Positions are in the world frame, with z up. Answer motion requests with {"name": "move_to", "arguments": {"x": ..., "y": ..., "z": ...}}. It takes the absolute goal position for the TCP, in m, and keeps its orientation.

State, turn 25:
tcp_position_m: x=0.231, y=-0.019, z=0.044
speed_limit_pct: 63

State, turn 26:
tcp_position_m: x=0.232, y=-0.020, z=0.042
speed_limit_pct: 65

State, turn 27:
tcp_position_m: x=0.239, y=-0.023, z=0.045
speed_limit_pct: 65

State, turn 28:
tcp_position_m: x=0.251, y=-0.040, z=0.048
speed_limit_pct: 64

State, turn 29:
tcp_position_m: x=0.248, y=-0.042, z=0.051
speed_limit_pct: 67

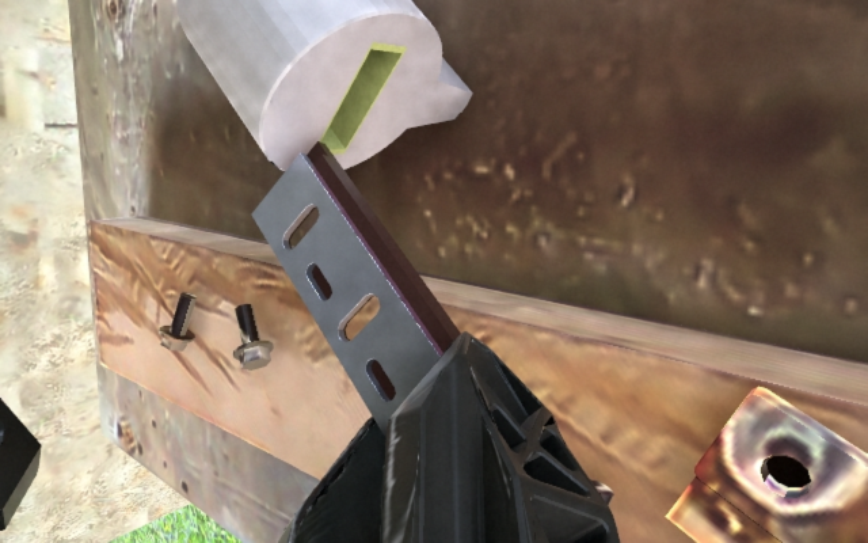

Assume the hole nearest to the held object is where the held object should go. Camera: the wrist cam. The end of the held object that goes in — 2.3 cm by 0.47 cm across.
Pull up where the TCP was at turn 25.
x=0.231, y=-0.019, z=0.044
